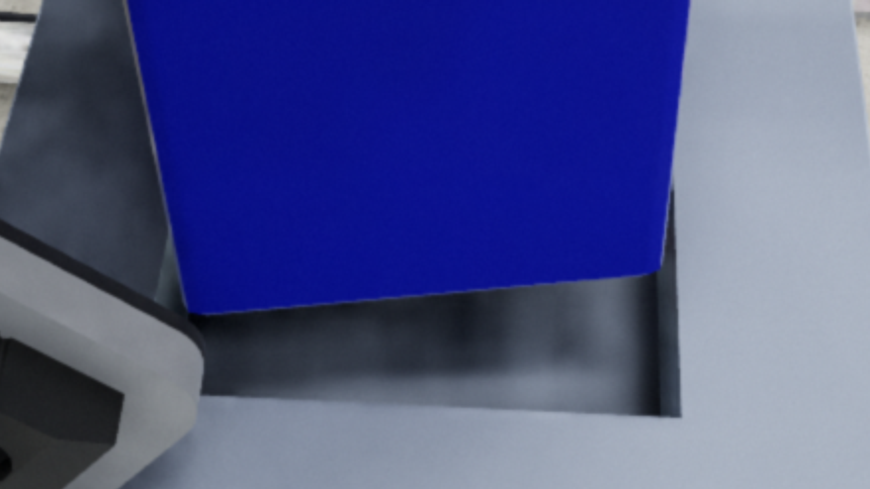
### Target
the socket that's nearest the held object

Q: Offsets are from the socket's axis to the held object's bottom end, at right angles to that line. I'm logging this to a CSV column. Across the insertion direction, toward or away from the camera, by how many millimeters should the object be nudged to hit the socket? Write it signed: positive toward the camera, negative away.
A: 7.9
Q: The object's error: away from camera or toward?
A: Away from the camera.
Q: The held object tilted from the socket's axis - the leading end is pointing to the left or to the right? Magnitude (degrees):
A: Right, 2 deg
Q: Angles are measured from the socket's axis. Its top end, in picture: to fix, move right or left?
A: right
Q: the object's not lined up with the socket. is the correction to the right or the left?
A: to the right
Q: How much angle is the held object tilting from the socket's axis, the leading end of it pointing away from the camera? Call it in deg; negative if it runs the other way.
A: 0
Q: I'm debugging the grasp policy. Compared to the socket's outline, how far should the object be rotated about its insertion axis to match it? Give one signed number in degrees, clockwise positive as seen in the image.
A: 8°
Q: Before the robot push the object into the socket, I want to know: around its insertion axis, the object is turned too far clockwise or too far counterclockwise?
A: Too far counterclockwise
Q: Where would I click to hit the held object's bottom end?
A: (404, 136)
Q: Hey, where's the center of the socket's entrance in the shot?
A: (420, 210)
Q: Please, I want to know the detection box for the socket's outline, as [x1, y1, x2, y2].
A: [133, 37, 684, 421]
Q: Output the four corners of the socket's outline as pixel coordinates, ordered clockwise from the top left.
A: (205, 37), (670, 49), (684, 421), (133, 395)
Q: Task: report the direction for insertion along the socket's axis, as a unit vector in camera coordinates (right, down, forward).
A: [0.05, 0.61, 0.79]
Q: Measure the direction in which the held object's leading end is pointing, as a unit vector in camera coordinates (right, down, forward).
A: [0.08, 0.61, 0.79]
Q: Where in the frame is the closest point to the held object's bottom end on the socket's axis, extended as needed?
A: (420, 192)
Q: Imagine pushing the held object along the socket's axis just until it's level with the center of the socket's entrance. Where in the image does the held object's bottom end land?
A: (404, 154)
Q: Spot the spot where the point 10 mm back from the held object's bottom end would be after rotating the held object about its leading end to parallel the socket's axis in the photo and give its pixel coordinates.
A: (403, 59)
